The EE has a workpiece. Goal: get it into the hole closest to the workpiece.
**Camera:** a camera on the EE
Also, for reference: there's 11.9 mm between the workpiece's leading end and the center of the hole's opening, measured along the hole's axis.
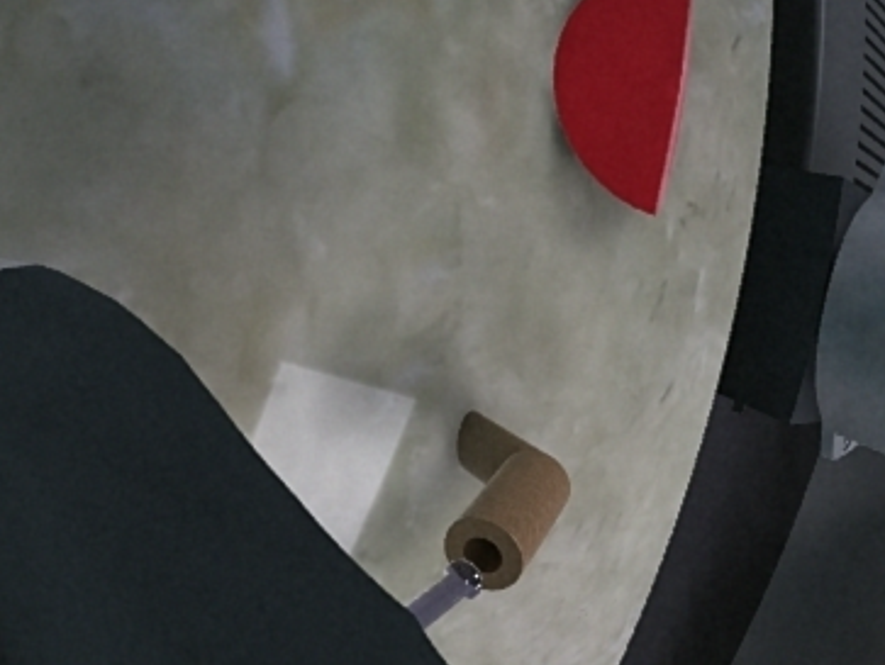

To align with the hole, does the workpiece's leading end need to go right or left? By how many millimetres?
0 mm
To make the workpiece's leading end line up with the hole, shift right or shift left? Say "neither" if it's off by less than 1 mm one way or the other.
neither
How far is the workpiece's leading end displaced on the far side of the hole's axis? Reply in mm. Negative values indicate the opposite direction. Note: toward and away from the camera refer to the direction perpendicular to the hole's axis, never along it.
-3
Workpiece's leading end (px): (467, 576)
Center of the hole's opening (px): (482, 555)
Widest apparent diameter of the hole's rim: 43 px
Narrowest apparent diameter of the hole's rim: 32 px
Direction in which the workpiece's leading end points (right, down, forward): [0.76, -0.27, 0.59]
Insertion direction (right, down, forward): [0.63, -0.32, 0.71]
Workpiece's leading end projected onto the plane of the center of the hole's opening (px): (488, 549)
